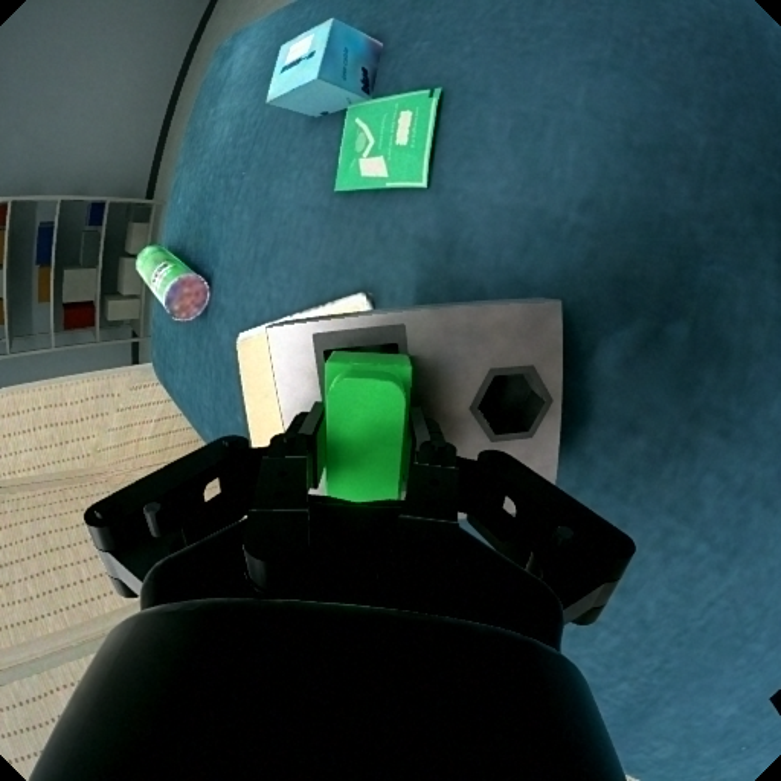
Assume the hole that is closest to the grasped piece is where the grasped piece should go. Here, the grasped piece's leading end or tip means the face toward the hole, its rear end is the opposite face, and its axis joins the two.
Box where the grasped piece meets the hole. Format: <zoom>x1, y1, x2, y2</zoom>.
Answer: <zoom>190, 290, 480, 580</zoom>
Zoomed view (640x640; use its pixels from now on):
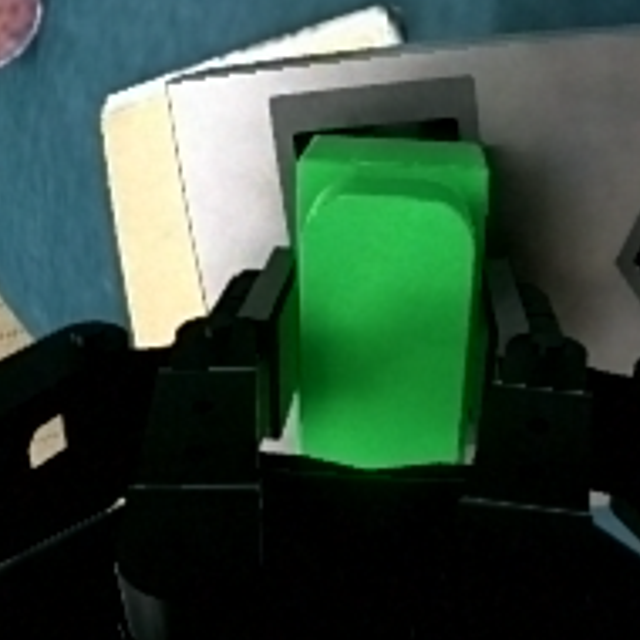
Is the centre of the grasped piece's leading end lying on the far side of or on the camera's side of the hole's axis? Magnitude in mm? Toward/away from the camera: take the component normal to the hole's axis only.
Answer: Far side, 1.8 mm
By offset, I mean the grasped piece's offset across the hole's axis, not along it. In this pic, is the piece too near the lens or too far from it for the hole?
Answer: Too far
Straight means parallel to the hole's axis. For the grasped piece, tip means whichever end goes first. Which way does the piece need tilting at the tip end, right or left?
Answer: Right
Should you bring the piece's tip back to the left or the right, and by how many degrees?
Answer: The right, 4°
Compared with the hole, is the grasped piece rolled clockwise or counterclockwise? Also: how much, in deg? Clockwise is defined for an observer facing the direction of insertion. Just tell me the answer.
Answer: Clockwise, 9 deg
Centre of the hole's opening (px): [392, 280]
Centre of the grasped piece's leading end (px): [389, 294]
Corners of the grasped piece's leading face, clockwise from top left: [314, 134], [480, 143], [457, 433], [310, 425]
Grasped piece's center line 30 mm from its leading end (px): [383, 359]
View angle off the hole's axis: 21 deg
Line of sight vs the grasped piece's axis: 22 deg
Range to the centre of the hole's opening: 16.7 cm
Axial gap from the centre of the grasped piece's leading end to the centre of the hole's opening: 3.2 mm
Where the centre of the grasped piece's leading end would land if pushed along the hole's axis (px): [391, 289]
